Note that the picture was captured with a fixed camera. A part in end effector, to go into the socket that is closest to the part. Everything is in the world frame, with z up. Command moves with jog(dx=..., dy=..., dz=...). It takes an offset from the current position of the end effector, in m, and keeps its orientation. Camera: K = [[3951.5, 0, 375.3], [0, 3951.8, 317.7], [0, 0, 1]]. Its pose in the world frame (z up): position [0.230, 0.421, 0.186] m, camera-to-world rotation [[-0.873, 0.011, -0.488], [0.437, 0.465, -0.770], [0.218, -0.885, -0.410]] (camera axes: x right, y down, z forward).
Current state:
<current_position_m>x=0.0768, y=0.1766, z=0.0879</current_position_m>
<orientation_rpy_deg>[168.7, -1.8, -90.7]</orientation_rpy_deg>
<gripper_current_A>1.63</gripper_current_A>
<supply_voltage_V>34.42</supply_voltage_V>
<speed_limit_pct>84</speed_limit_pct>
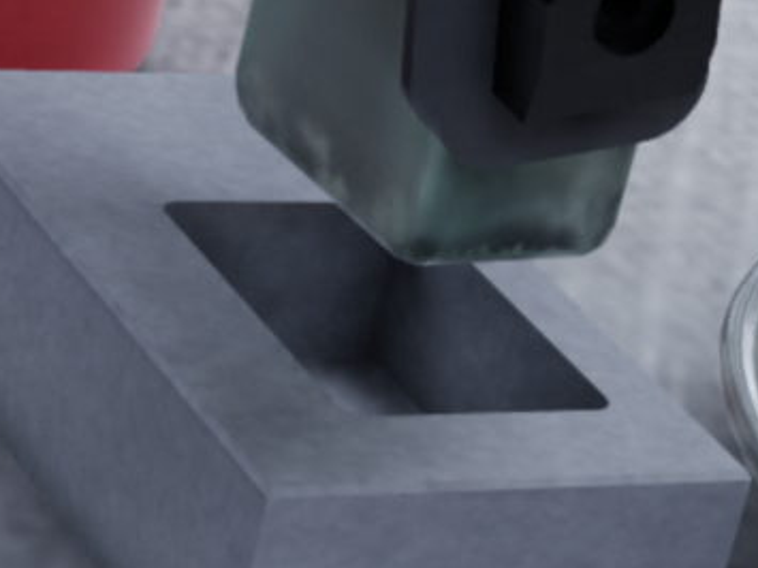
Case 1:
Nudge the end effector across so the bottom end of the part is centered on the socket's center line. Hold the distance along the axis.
jog(dx=-0.0001, dy=-0.0004, dz=0.0000)
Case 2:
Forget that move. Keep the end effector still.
jog(dx=0.0000, dy=0.0000, dz=0.0000)
